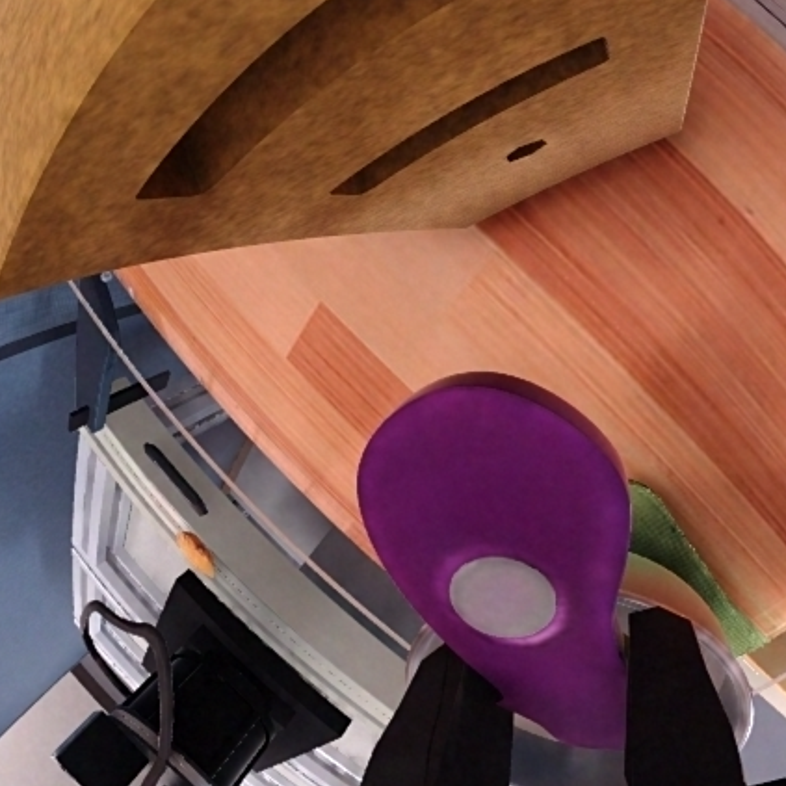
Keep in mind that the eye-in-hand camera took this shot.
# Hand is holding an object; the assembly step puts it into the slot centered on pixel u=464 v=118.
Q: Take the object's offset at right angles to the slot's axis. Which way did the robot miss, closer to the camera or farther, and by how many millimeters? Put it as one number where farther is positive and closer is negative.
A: +3.7 mm

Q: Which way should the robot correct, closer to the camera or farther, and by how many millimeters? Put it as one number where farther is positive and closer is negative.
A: -3.7 mm

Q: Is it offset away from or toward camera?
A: Away

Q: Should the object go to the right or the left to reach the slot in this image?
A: The right

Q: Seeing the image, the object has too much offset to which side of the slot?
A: The left

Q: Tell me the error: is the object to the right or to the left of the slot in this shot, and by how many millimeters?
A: To the left, 20.8 millimeters

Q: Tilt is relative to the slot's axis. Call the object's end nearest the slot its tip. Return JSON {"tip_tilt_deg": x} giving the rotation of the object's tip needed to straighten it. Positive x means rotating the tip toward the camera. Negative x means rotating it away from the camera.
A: {"tip_tilt_deg": -2.5}

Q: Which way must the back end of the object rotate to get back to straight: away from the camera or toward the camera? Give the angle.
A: Toward the camera, 2.5°
